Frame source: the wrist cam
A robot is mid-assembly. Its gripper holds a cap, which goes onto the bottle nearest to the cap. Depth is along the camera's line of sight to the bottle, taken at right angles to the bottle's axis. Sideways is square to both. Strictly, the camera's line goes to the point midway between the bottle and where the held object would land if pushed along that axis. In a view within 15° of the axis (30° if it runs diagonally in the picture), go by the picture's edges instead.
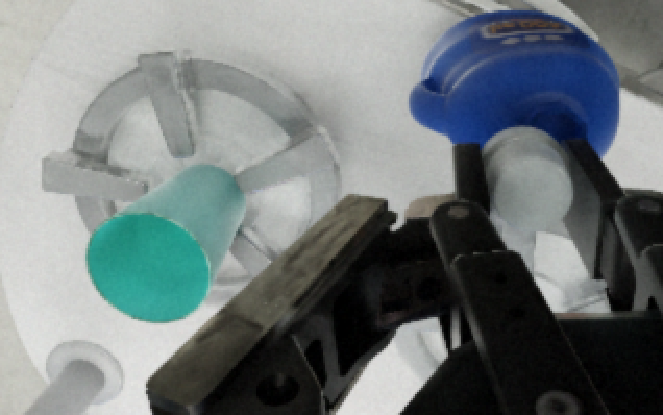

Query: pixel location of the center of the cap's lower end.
(520, 170)
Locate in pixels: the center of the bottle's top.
(554, 141)
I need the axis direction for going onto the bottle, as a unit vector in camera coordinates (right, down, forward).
[0.05, -0.36, 0.93]
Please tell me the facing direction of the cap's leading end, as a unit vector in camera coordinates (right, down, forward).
[0.06, -0.26, 0.96]
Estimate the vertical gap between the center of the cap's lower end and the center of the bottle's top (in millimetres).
9 mm
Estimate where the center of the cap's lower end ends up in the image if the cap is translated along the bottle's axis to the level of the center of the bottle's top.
(516, 159)
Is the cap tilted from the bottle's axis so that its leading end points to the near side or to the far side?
far side
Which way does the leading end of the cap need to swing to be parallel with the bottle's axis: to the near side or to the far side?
near side
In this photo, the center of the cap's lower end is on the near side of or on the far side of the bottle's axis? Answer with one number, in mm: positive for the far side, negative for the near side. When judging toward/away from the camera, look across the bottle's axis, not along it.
0
